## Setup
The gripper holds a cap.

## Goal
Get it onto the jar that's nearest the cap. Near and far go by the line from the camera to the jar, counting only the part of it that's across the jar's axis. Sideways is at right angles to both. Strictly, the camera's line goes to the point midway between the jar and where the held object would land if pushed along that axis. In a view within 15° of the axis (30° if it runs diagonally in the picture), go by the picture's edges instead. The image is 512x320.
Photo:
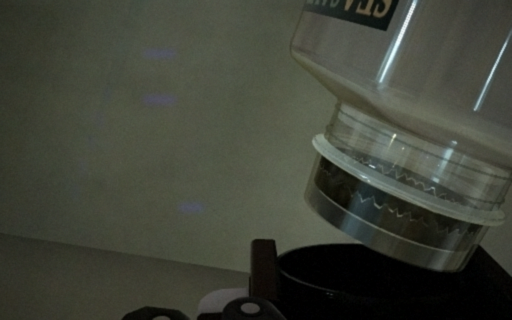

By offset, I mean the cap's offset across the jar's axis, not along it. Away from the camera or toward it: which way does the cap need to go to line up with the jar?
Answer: away
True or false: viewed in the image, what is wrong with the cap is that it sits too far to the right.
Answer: True
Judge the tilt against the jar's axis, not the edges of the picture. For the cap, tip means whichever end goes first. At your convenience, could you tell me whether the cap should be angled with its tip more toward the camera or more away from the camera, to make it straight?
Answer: Toward
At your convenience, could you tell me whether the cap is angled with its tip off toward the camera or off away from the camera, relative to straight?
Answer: Away
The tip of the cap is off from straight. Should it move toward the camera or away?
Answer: toward
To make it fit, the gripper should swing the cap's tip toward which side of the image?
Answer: Right
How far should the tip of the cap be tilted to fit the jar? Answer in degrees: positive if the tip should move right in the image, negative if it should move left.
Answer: +20.5°
